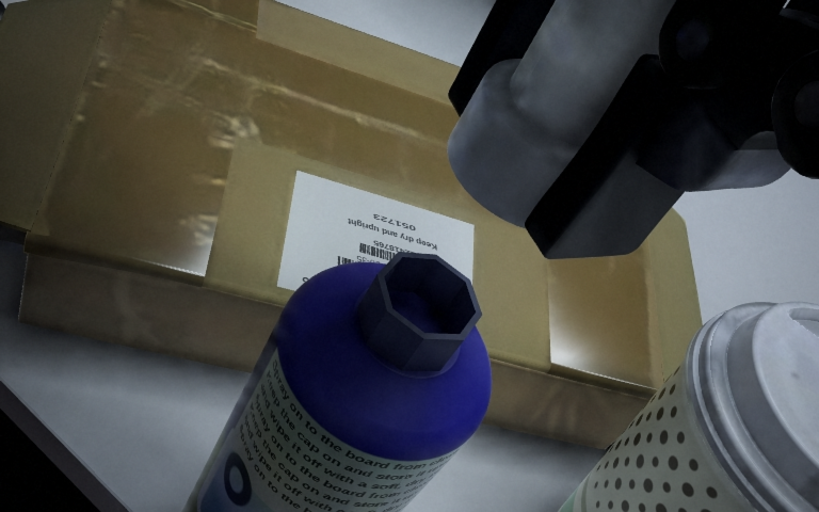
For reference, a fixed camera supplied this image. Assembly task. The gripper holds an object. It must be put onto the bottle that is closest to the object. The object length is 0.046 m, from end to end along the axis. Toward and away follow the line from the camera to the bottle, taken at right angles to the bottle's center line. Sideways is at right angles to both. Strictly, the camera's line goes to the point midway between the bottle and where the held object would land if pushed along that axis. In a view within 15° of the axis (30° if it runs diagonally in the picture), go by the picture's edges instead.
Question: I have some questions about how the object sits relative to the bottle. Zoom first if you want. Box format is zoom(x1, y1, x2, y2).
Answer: zoom(240, 0, 710, 470)
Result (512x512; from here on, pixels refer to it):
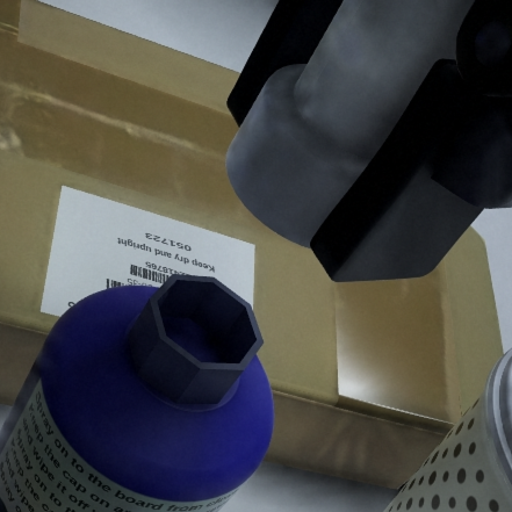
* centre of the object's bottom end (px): [306, 188]
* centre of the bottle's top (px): [207, 320]
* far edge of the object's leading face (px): [333, 148]
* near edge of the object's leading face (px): [275, 235]
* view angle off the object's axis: 55°
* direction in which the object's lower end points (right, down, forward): [-0.34, 0.63, 0.69]
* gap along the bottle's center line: 35.3 mm
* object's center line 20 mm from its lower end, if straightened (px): [370, 96]
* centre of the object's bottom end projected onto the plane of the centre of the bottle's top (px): [217, 317]

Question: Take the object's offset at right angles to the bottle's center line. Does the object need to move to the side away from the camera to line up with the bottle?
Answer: No

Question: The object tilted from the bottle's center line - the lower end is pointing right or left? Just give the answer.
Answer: right

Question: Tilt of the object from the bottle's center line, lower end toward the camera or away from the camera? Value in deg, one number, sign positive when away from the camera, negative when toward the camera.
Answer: 1
